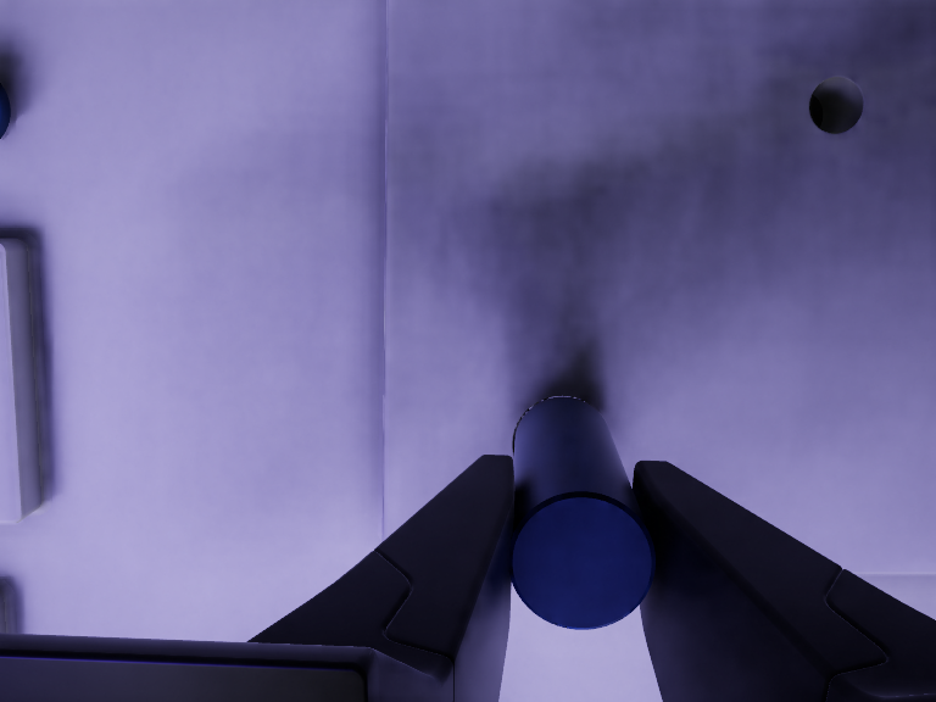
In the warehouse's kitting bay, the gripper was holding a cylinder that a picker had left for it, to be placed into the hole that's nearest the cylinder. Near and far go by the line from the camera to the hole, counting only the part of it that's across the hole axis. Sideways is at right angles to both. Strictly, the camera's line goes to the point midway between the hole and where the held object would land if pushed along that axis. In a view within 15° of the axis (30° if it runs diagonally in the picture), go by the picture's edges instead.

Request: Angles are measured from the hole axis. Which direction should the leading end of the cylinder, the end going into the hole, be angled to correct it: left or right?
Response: left
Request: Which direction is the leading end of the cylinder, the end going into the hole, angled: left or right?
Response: right
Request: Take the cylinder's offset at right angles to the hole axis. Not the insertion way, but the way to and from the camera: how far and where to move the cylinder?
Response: 1.5 mm farther from the camera
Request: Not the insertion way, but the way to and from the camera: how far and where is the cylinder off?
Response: 1.5 mm too close to the camera
